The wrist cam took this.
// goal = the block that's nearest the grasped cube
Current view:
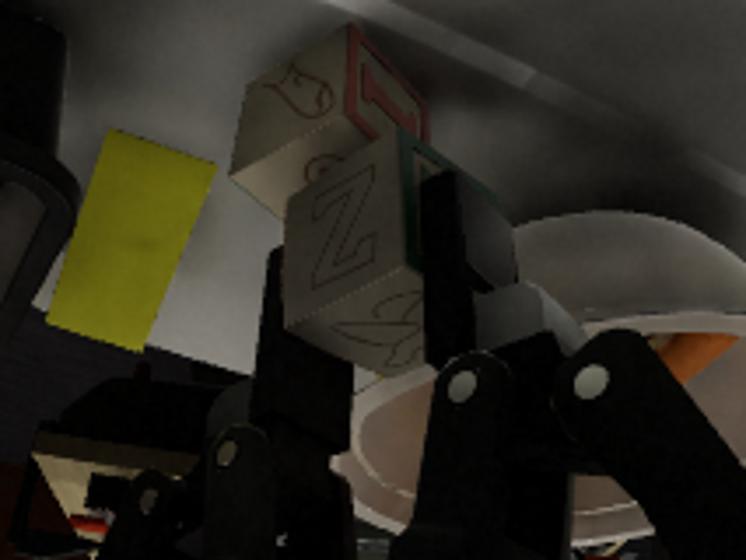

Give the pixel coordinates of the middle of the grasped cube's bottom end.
(392, 197)

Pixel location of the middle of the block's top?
(330, 189)

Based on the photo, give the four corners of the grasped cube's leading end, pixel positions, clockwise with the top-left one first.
(285, 198), (398, 123), (499, 195), (387, 256)

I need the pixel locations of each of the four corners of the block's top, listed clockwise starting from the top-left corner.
(226, 177), (345, 111), (434, 200), (318, 252)

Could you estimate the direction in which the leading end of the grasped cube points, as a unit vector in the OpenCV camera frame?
[0.06, -0.77, 0.64]

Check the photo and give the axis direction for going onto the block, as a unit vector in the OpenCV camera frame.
[0.10, -0.72, 0.69]

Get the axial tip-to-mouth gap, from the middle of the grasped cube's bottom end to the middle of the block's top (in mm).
4.3 mm

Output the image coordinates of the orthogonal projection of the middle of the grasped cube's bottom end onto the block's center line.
(329, 205)

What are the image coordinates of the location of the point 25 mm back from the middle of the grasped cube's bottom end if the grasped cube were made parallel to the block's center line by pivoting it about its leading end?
(391, 302)

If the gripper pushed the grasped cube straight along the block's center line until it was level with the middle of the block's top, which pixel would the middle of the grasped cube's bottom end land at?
(393, 180)

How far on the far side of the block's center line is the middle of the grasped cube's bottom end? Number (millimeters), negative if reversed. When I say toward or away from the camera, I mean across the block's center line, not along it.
-3.1

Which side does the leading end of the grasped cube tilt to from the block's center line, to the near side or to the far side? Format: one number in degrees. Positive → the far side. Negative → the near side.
-4

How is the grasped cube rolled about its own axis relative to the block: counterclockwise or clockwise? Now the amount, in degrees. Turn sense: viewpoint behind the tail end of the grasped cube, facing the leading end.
counterclockwise, 8 degrees

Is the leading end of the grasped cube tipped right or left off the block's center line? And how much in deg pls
left, 2 degrees
